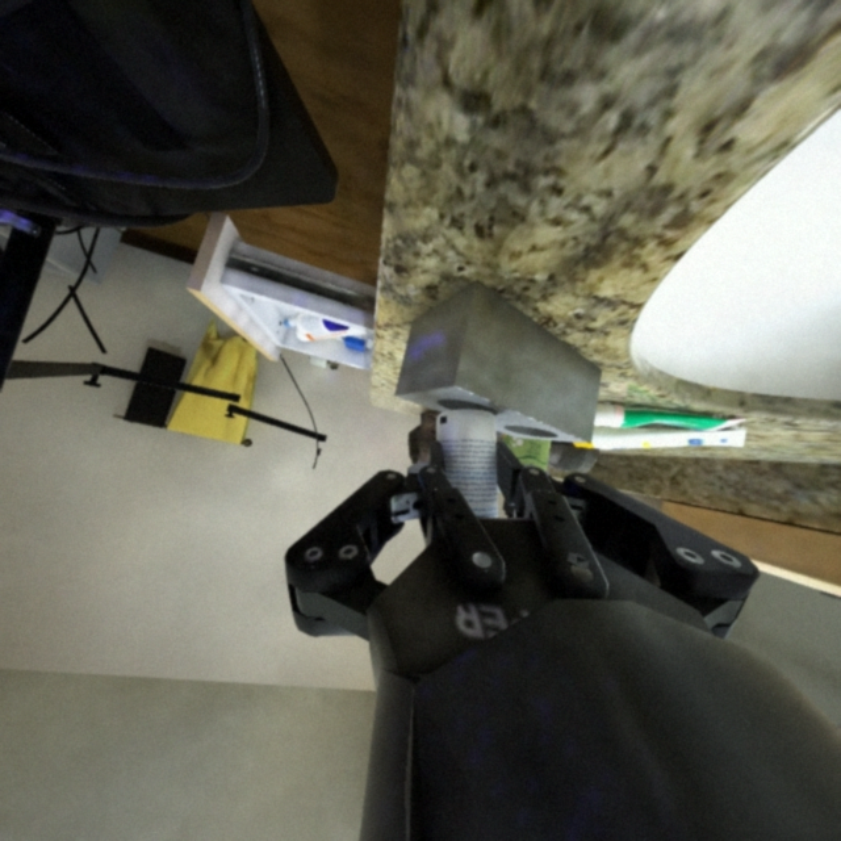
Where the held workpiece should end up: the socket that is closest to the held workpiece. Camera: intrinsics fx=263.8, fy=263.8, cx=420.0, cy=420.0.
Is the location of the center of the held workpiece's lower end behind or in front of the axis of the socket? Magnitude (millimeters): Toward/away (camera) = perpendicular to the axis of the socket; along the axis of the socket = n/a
Can't tell exactly from this view: somewhere between 13.0 mm in front and 5.0 mm behind. I'd look again from closer, or from another side.
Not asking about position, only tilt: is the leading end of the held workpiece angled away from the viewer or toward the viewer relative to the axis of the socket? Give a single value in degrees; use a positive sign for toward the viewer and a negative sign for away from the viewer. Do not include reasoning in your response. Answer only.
-1
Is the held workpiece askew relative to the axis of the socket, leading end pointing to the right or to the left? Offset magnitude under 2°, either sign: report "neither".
Left
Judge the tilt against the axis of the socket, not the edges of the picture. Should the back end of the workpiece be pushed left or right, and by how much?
Left, 12°
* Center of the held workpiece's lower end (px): (465, 414)
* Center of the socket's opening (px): (466, 408)
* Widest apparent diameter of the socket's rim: 62 px
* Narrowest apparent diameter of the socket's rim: 13 px
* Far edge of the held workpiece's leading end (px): (464, 418)
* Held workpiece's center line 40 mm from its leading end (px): (465, 476)
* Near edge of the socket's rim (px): (468, 401)
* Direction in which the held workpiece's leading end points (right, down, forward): [0.02, -0.99, 0.17]
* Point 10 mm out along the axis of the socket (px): (463, 422)
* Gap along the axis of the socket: 4.6 mm
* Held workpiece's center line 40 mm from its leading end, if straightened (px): (452, 474)
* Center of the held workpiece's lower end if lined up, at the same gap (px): (465, 414)
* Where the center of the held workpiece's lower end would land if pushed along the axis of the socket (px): (466, 407)
